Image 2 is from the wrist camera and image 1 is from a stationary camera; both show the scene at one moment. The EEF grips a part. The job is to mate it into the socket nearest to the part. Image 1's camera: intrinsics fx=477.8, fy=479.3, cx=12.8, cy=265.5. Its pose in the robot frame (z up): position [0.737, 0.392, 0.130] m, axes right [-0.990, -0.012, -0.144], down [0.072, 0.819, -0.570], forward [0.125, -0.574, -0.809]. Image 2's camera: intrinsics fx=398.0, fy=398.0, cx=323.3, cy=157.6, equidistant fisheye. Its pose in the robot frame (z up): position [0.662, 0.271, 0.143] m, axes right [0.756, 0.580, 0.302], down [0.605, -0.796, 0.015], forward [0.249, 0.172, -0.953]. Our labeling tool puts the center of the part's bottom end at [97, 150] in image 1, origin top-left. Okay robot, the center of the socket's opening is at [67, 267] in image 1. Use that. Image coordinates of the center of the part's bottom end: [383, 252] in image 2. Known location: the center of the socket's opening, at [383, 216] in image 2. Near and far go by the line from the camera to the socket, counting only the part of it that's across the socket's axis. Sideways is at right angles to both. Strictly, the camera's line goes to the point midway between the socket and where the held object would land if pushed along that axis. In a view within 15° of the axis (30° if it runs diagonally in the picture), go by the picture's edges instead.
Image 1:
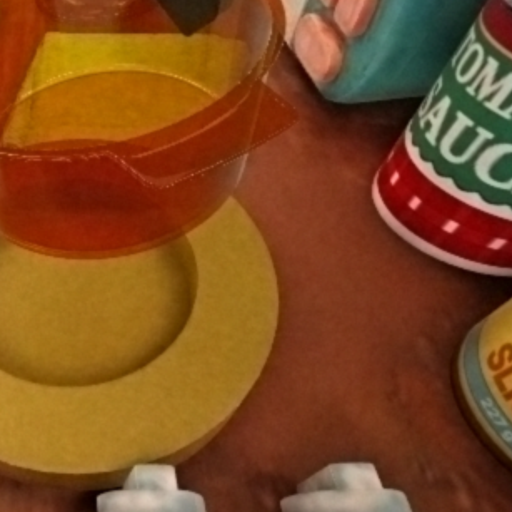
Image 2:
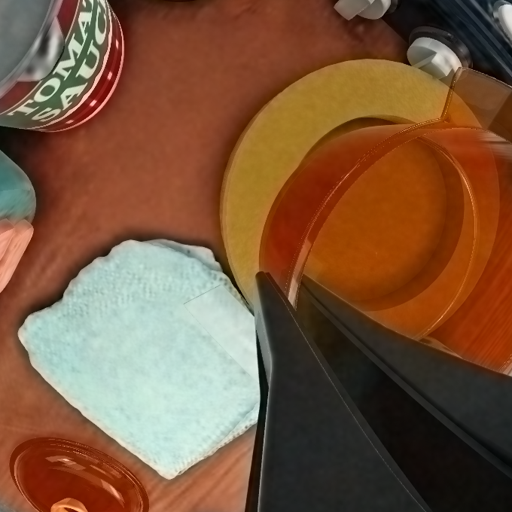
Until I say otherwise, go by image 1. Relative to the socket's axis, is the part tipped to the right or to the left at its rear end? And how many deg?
left, 4.9 degrees
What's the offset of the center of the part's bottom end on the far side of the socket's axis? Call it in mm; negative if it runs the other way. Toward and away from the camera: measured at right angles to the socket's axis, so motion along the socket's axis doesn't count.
+16.1
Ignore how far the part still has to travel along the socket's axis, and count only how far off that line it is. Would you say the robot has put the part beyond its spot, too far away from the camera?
Yes
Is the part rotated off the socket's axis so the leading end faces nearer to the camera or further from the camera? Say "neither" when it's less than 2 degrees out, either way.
neither
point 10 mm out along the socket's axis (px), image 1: [65, 250]
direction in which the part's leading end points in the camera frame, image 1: [0.23, 0.58, 0.78]
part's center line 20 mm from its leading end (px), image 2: [416, 272]
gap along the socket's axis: 38.6 mm
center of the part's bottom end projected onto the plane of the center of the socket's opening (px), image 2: [342, 230]
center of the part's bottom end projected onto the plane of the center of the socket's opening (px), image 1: [97, 230]
